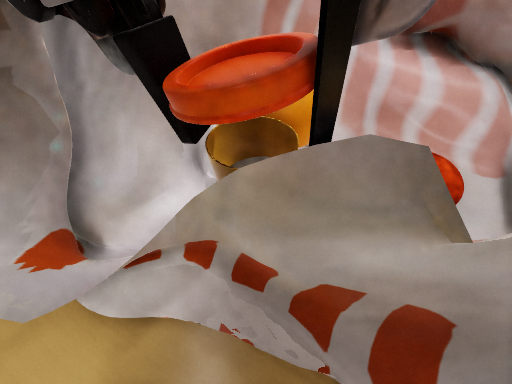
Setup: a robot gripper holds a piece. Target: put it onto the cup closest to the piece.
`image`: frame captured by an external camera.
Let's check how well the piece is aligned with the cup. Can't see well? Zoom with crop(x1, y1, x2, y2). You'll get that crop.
crop(90, 10, 340, 260)
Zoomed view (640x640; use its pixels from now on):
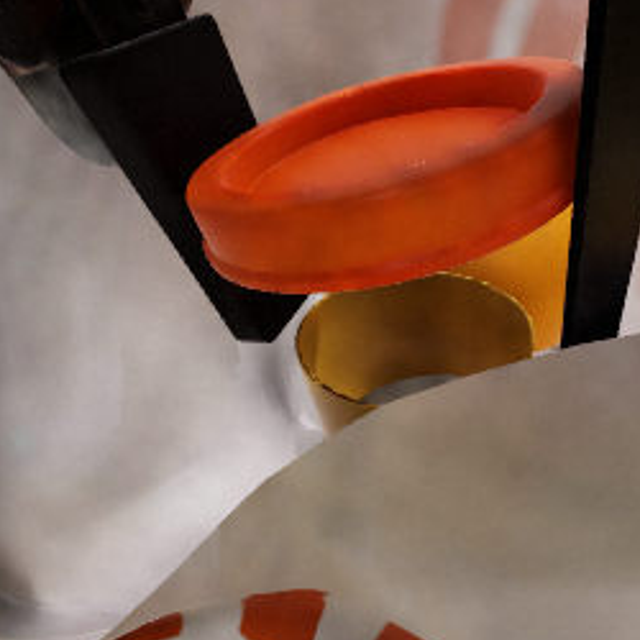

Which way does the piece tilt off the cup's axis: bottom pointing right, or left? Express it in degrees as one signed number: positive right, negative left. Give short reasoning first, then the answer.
Bottom at (391, 190)
10 mm back along its center line: (368, 96)
If it were straight, that would be at (383, 94)
The difference has a component of 15.2 px left
At about 8.45 px/mm, that's 15.2 / 8.45 = 1.8 mm
Its upper end leans asin(1.8 / 10) = 10° that way, so its bottom points right
So: 10

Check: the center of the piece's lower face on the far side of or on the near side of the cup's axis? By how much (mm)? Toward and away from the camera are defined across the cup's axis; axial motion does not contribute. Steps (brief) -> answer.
Bottom at (391, 190), cup at (414, 327)
Gap along the axis ≈ 24.2 mm
Pushed straight on, it lands at (404, 341)
Its miss has a component of 13.3 px to the near side
Scale that way ≈ 3.14 px/mm
Offset = 13.3 / 3.14 = 4.2 mm
So: 4.2 mm to the near side
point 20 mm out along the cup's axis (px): (407, 211)
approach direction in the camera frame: [0.03, 0.62, 0.78]
